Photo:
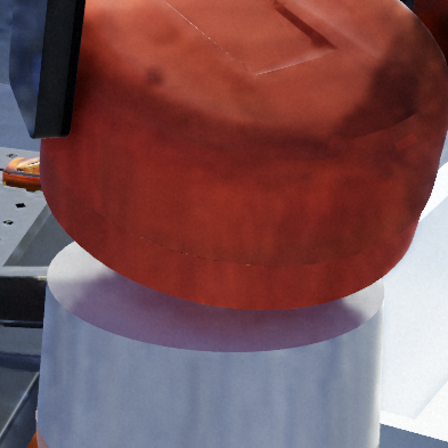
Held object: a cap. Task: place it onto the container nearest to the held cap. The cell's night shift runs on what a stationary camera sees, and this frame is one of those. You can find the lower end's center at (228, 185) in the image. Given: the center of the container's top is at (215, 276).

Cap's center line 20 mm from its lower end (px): (245, 97)
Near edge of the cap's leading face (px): (214, 308)
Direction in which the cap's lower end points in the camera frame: [-0.12, 0.72, 0.68]
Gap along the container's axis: 1.91 cm
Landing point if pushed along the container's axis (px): (222, 278)

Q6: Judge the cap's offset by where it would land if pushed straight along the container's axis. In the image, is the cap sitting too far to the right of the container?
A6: Yes

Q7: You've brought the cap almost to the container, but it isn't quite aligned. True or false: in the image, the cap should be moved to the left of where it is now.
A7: True

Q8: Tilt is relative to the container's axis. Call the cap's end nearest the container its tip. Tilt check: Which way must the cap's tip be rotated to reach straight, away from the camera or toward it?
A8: The tip must be rotated 16.2° toward the camera.

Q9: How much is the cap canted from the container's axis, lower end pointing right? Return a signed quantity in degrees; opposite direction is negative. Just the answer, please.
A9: -5.6

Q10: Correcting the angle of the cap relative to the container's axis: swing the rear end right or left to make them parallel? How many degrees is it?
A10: 5.6° left
